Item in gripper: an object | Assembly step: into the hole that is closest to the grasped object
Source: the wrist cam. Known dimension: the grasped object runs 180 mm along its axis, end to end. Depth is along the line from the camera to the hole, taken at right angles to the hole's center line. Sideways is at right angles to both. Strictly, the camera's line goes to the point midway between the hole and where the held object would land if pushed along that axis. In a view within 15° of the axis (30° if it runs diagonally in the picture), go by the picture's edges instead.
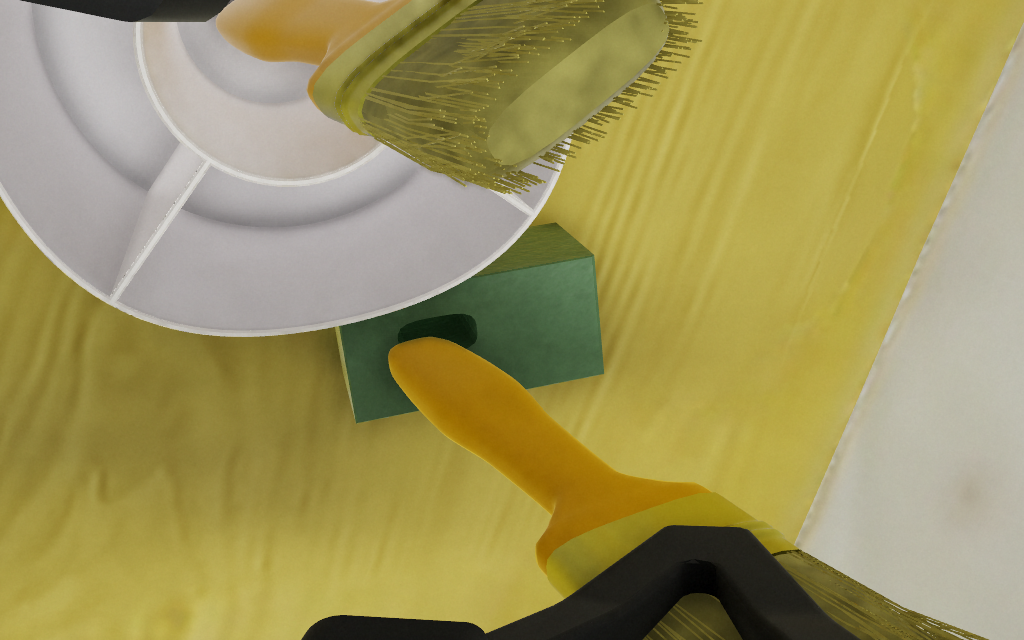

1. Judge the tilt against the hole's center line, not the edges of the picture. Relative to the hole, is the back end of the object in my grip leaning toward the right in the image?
Yes
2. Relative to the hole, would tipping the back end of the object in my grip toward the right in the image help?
No
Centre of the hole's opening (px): [437, 336]
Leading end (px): [409, 348]
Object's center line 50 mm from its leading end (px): [485, 411]
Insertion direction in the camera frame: [-0.24, -0.32, 0.92]
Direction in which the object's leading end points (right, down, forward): [-0.43, -0.27, 0.86]
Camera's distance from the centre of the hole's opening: 30.0 cm
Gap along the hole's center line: 7 mm
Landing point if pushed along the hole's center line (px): [406, 339]
